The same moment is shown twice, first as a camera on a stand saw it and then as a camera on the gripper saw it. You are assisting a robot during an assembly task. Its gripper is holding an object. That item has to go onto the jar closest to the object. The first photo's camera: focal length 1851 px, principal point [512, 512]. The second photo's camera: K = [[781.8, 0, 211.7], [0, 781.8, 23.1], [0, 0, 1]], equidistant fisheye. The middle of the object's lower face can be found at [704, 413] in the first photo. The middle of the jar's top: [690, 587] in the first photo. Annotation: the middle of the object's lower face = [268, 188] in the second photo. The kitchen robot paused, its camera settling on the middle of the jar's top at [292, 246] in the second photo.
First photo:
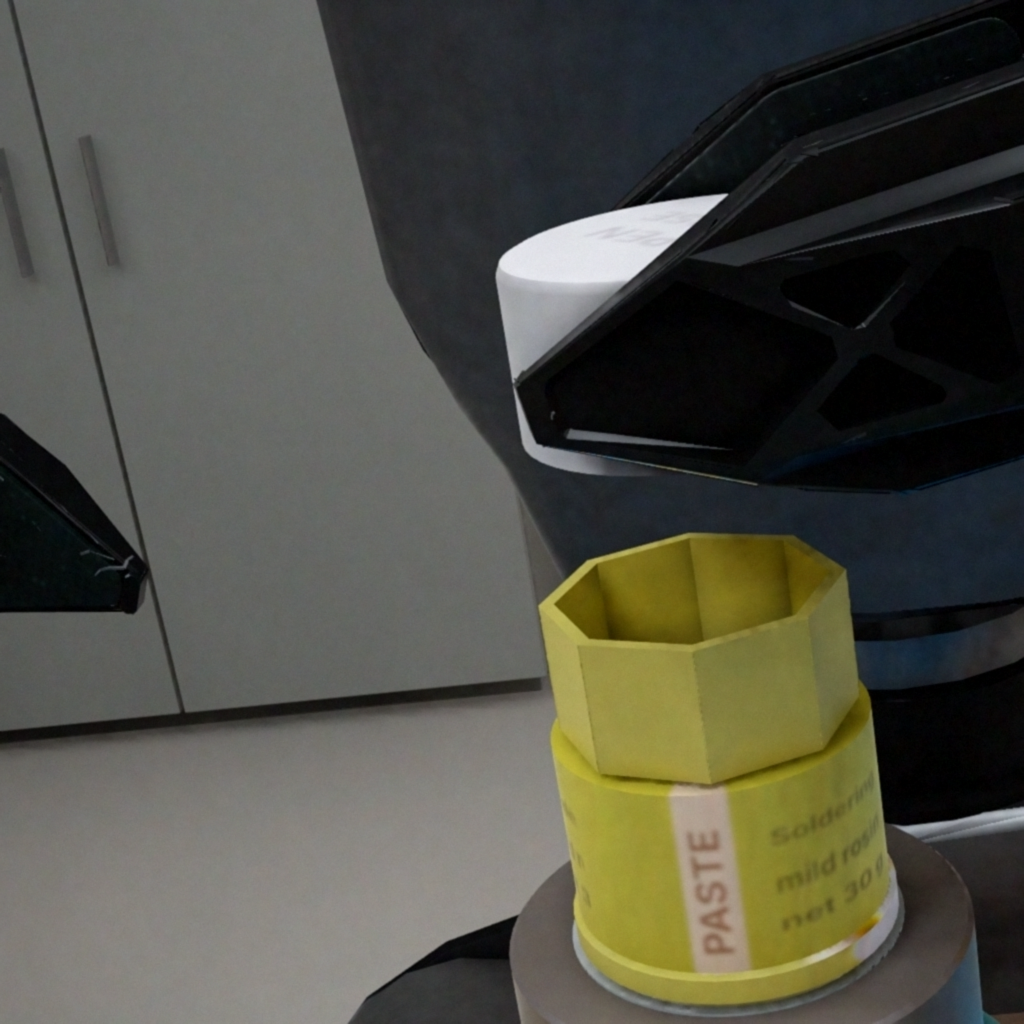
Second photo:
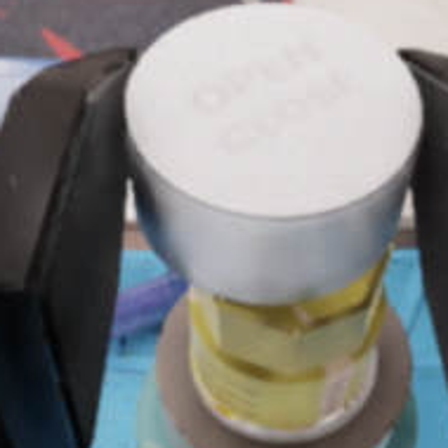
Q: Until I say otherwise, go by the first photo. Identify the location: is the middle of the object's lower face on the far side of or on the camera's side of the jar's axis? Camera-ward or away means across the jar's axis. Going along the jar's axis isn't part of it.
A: Camera's side
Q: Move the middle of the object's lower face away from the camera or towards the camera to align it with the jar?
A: Away
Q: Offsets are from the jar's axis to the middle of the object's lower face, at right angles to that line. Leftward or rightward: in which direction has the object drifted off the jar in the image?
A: Rightward
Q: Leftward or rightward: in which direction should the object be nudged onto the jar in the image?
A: Leftward
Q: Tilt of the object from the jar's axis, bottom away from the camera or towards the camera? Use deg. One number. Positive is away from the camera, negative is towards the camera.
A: -1
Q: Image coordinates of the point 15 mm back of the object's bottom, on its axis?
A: [684, 256]
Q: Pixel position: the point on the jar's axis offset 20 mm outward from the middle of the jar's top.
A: [663, 395]
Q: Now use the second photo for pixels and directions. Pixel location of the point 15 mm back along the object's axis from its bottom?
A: [273, 107]
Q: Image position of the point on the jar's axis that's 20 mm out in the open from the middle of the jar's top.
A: [300, 161]
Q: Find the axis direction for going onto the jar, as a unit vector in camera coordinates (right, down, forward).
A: [0.02, 0.77, 0.64]
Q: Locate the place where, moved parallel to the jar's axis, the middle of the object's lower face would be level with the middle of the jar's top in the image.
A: [264, 267]
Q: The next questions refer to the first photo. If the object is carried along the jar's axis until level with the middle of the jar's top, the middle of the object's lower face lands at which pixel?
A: [728, 599]
